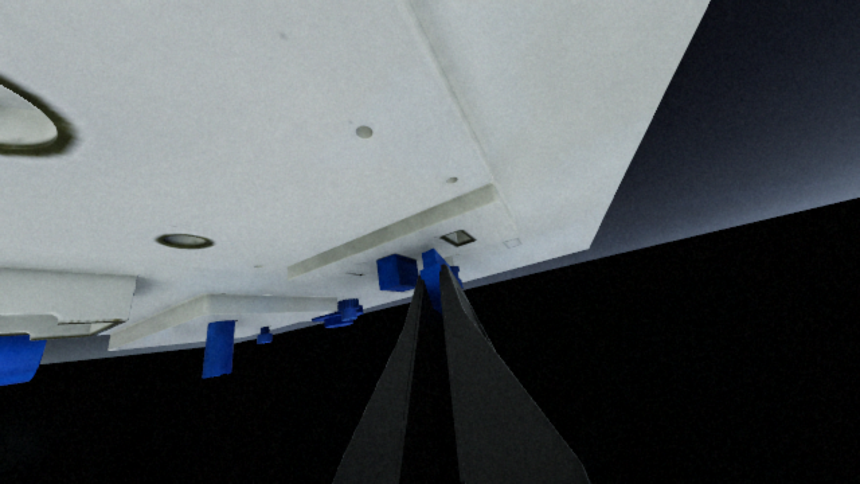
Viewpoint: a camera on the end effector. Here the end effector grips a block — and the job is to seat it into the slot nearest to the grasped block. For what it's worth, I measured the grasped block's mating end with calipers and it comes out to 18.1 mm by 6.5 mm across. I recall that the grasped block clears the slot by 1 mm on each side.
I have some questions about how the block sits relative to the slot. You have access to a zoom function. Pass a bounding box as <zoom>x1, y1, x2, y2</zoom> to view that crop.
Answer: <zoom>380, 190, 520, 330</zoom>
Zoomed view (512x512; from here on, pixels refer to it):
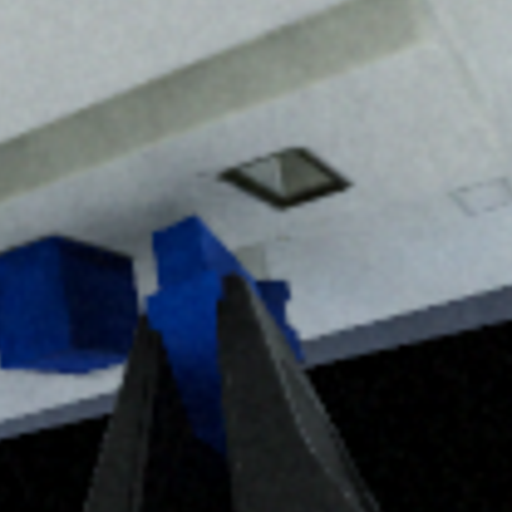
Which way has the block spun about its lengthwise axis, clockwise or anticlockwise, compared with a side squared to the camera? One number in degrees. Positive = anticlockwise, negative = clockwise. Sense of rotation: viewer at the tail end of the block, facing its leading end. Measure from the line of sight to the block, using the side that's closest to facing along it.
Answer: 20
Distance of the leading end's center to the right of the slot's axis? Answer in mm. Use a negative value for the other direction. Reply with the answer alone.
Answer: -13
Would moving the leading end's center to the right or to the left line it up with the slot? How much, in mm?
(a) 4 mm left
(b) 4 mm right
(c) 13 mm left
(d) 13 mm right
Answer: d
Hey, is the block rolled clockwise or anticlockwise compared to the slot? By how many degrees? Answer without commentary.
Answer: 3° clockwise
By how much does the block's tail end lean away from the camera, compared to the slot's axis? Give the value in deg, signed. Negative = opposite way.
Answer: -22
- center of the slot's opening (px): (288, 181)
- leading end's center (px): (205, 257)
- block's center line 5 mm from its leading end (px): (211, 288)
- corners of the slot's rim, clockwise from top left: (228, 174), (292, 151), (342, 187), (286, 206)
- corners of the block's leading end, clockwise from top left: (150, 233), (195, 212), (255, 279), (214, 297)
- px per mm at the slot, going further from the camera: 2.4
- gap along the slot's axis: 8 mm
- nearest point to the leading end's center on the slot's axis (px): (302, 237)
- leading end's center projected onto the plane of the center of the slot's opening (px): (193, 201)
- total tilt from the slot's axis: 22°
